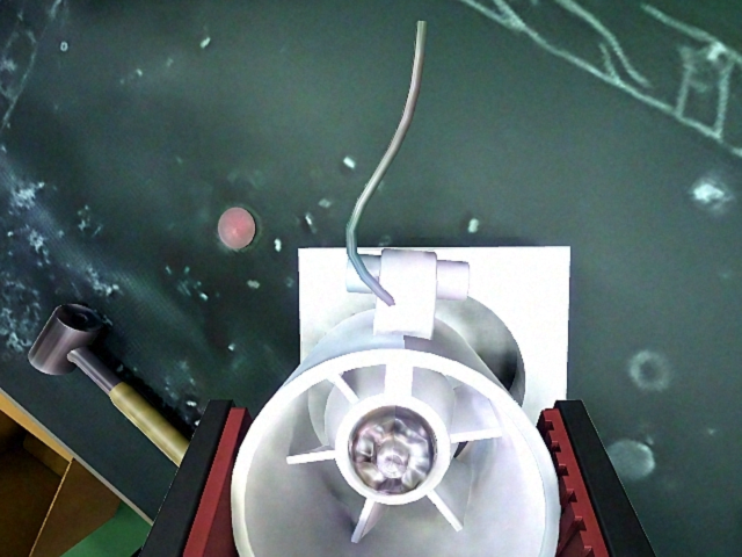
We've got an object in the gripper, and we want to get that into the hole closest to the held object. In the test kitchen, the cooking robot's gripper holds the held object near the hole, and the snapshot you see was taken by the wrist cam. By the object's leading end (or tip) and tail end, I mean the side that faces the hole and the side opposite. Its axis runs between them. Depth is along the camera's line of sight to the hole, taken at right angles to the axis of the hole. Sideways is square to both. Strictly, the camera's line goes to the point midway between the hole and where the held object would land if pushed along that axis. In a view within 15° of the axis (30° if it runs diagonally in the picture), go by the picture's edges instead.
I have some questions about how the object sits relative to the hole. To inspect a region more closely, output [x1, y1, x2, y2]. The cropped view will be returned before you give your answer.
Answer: [180, 157, 580, 557]
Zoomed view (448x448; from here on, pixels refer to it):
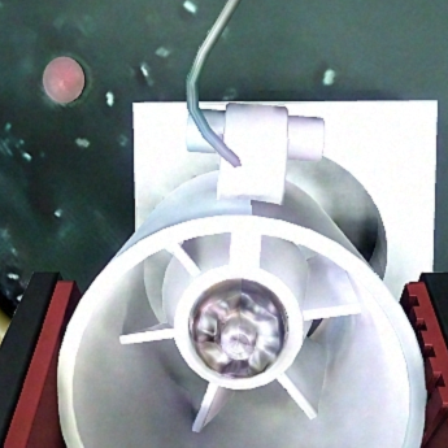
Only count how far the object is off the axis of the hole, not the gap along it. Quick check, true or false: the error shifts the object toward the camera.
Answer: False
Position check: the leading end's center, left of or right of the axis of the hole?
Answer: left
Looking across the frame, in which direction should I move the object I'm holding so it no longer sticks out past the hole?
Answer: To the right.
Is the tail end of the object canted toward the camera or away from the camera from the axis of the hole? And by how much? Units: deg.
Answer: 4° toward
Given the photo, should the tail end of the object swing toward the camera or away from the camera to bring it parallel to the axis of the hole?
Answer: away
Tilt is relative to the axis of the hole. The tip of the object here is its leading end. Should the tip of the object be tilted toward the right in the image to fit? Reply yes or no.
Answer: yes
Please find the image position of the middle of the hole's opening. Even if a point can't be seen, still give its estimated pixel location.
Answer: (281, 246)
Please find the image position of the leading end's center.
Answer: (238, 272)
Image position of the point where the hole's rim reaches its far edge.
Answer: (243, 331)
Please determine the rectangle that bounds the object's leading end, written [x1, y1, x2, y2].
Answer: [135, 168, 344, 372]
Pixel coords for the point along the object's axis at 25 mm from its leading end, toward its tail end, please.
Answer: (238, 313)
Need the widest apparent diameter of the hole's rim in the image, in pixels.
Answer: 206
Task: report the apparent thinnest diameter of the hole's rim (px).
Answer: 192
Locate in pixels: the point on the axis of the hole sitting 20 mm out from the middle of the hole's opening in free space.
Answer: (273, 270)
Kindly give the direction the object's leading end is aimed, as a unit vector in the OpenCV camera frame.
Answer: [0.05, -0.07, 1.00]
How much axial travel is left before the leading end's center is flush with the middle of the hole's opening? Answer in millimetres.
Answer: 12.6 mm
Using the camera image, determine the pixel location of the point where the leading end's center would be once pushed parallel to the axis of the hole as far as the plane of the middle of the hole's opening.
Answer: (246, 257)
